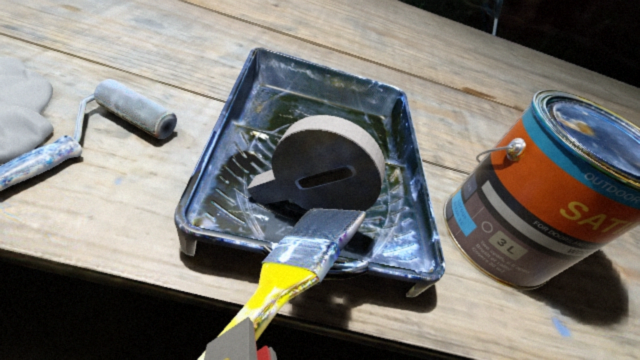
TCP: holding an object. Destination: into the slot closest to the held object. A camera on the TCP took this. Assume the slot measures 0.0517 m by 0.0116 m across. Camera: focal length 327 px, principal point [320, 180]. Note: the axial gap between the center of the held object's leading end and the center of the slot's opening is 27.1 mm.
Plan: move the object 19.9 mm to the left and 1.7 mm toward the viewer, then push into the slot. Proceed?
No. Swing the object's rear end 13° to the right and 3° away from the viewer, pivoting on its leading end. Twist it 9° anticlockwise, as seen from its rear end. Then make that move, and slide it straight in.
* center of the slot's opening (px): [324, 178]
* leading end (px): [337, 211]
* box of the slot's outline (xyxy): [298, 167, 352, 188]
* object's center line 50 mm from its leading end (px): [303, 254]
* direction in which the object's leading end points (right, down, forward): [0.49, -0.50, 0.72]
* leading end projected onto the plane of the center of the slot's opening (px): [345, 188]
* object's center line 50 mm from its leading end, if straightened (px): [318, 264]
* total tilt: 14°
